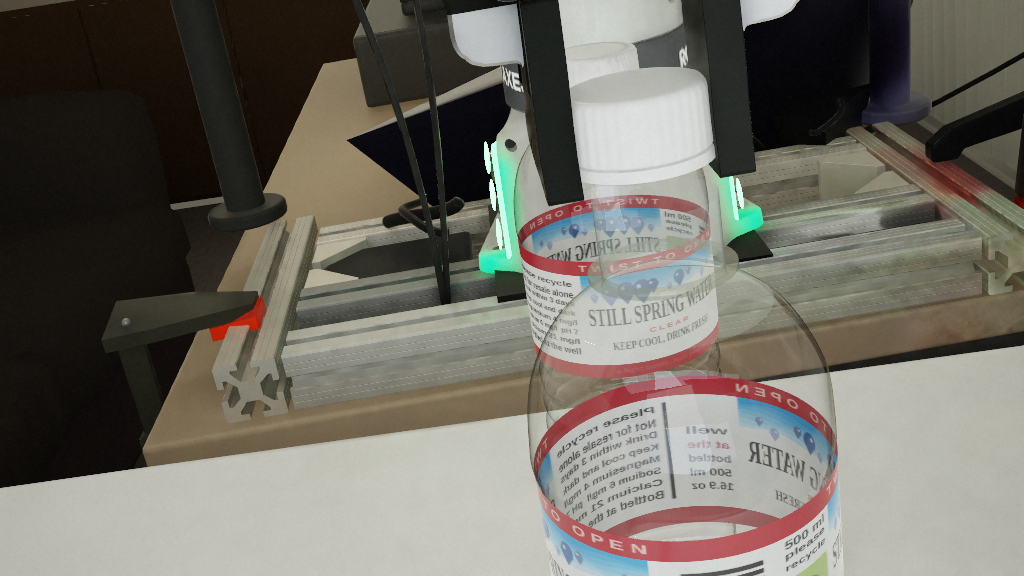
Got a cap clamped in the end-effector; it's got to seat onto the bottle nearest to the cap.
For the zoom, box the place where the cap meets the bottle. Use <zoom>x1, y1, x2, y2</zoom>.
<zoom>470, 30, 820, 380</zoom>
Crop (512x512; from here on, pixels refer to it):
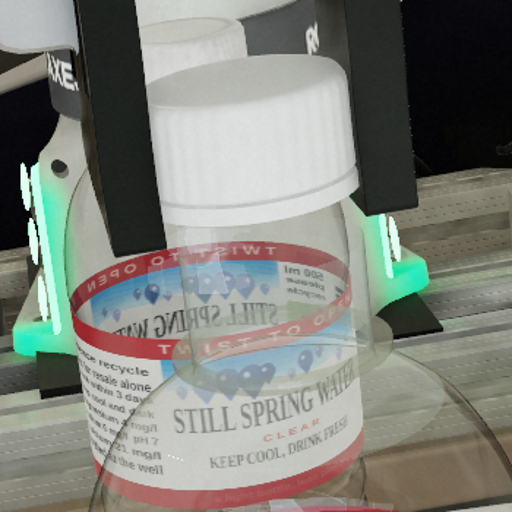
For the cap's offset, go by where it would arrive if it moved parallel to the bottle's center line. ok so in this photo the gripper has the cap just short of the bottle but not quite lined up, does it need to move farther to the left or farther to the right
farther to the right
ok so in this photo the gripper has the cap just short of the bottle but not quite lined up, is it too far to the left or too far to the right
too far to the left
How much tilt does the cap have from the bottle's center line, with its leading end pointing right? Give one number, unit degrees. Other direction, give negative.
0
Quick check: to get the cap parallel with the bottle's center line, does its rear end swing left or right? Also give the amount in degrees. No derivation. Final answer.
0 degrees
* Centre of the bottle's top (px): x=280, y=341
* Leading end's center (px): x=250, y=191
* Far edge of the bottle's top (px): x=276, y=303
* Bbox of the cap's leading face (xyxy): [142, 158, 360, 226]
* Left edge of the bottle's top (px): x=170, y=353
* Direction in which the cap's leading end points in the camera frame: [0.15, 0.91, 0.37]
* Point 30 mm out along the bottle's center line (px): x=257, y=124
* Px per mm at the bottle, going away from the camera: 2.7
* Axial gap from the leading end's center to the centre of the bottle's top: 21.5 mm
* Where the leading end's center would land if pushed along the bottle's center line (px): x=267, y=344
